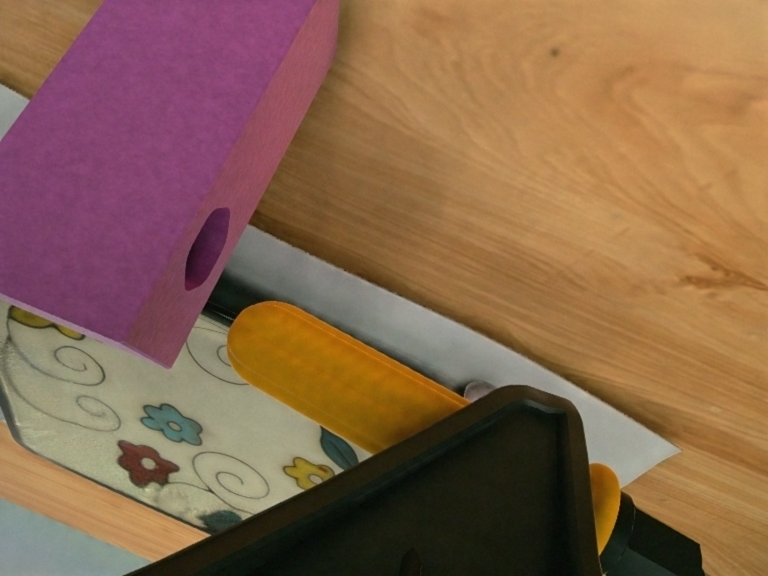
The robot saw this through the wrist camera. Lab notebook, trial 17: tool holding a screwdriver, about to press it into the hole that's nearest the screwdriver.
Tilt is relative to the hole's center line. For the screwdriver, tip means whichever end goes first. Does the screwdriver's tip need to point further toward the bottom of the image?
Yes

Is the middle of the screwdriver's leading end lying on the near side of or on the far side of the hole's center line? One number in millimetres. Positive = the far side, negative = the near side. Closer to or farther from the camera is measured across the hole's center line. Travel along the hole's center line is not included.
-3.8

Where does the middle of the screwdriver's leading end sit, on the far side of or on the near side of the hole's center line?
Near side

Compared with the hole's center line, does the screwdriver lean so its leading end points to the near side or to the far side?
Far side
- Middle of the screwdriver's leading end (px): (236, 324)
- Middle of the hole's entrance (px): (208, 248)
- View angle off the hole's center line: 72 deg
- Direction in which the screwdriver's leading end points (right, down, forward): [-0.88, -0.46, 0.14]
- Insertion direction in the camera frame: [-0.92, -0.39, -0.01]
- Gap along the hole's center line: 12.2 mm
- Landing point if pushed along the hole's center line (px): (177, 299)
